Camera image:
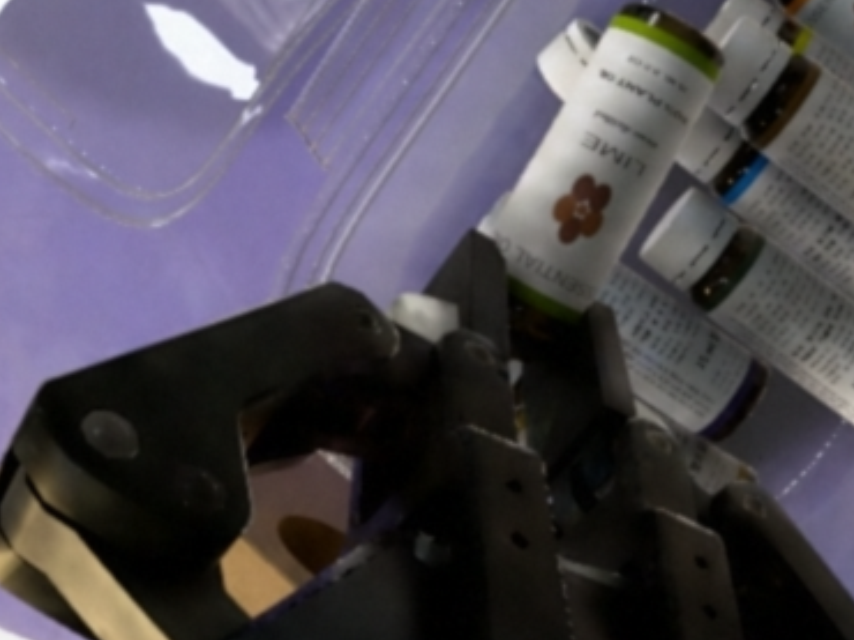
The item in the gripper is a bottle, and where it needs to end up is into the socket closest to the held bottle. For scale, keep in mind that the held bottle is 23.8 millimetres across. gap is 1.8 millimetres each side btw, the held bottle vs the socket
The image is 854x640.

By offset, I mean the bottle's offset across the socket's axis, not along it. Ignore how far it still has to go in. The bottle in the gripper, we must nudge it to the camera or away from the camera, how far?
To the camera, 3 mm.

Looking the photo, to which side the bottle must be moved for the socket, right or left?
Left

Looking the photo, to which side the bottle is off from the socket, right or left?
Right

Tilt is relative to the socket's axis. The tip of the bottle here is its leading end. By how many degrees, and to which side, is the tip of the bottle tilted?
2° to the right

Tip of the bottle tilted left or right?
Right
